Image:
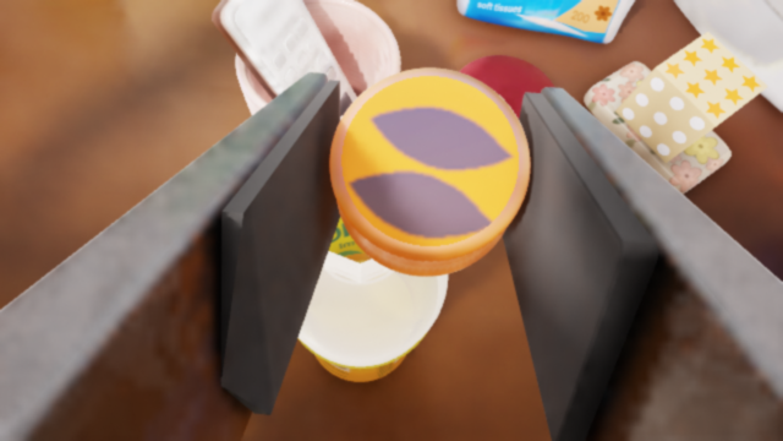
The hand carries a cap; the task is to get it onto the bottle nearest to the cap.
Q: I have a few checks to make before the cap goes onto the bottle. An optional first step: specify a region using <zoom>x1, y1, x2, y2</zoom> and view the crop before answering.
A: <zoom>260, 90, 590, 420</zoom>
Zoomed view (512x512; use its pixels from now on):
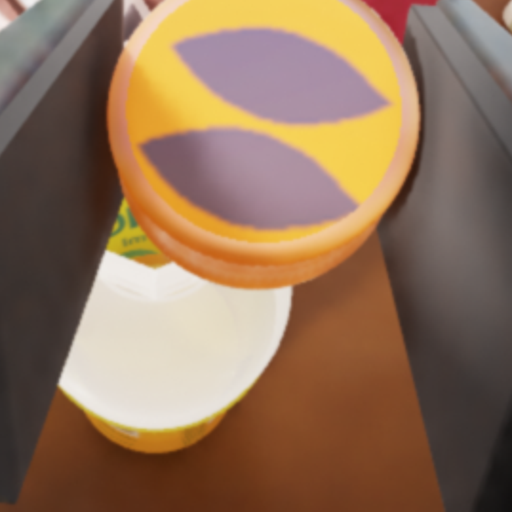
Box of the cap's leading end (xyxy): [121, 28, 391, 289]
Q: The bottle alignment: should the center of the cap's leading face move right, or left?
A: Left
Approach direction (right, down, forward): [-0.06, 0.33, 0.94]
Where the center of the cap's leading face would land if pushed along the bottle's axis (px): [231, 230]
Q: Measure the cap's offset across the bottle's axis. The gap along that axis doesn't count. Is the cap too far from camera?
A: No
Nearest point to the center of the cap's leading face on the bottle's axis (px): [153, 110]
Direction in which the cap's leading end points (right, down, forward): [0.03, 0.17, 0.98]
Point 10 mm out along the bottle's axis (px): [155, 174]
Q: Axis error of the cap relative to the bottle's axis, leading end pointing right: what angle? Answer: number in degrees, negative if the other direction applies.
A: +4
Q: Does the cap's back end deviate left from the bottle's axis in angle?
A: Yes
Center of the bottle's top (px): [155, 196]
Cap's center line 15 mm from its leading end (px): [260, 120]
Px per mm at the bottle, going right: 5.9
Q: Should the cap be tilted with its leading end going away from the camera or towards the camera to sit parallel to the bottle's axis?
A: Towards
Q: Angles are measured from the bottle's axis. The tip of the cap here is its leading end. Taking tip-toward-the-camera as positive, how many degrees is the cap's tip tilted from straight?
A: -10 degrees
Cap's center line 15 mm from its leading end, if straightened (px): [273, 99]
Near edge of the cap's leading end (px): [240, 289]
